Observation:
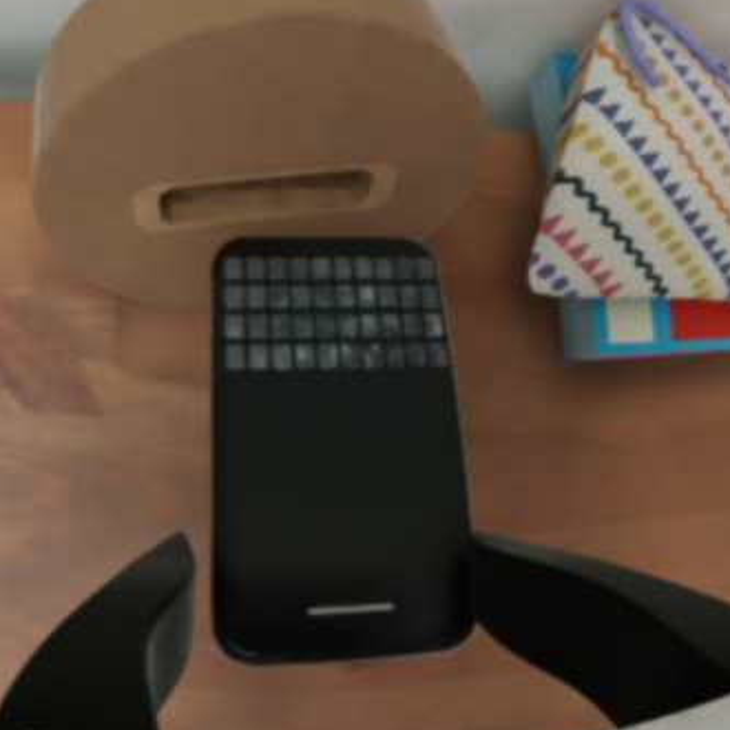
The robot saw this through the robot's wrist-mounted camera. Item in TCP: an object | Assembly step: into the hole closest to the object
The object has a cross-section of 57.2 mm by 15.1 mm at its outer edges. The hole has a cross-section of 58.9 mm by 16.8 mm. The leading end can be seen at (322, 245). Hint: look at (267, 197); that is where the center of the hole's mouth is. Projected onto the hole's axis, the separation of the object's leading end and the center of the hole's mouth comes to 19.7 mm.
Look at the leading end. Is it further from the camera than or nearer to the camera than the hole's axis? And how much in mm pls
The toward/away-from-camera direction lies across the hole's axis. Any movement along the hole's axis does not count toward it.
nearer, 1.0 mm
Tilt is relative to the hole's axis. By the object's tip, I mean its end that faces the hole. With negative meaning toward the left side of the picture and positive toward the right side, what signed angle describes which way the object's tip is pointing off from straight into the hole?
+8°
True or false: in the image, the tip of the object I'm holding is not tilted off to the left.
True
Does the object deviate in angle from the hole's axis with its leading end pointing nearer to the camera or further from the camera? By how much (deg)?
nearer, 1 deg
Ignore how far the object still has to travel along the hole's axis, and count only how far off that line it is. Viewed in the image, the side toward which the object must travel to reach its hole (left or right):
Left
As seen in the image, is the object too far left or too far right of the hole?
Too far right
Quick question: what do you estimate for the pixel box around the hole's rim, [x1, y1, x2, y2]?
[159, 169, 373, 224]
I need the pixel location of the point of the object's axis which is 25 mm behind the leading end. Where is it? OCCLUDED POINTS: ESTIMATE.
(330, 335)
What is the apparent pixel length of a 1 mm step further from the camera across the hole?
2.2
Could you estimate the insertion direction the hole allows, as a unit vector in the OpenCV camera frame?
[-0.13, -0.86, 0.48]
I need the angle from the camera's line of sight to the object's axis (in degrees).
60 deg
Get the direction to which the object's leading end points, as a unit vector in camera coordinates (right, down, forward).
[0.00, -0.89, 0.45]
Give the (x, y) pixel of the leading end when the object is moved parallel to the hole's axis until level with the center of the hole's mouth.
(306, 185)
